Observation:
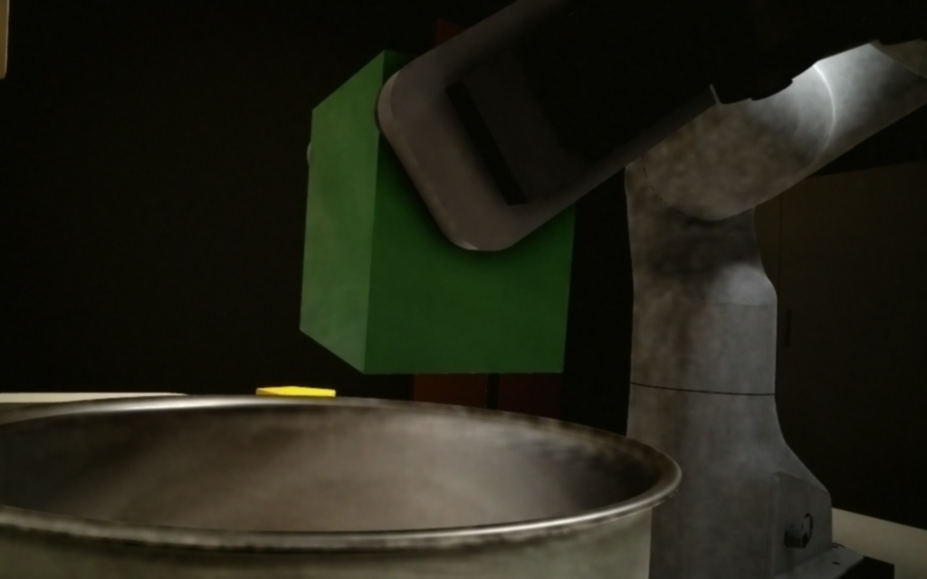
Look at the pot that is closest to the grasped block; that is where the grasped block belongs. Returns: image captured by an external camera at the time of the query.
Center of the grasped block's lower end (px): [414, 348]
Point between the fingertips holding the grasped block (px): [403, 170]
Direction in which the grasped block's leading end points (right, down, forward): [-0.07, 1.00, 0.05]
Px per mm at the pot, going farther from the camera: 0.9
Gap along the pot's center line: 16.4 mm
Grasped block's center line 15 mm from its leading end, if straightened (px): [421, 246]
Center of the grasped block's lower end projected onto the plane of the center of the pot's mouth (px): [407, 462]
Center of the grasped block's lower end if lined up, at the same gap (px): [331, 339]
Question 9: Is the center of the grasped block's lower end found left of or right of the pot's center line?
Right
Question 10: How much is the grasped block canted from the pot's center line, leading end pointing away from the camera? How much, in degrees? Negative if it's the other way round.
6
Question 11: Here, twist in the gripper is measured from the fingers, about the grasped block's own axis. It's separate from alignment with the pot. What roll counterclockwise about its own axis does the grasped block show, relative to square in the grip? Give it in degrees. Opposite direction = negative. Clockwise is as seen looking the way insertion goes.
2
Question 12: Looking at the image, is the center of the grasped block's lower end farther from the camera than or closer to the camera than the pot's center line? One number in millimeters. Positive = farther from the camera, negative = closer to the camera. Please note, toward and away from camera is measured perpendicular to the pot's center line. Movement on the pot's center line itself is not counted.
-25.5
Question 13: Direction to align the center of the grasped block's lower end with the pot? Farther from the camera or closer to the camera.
Farther
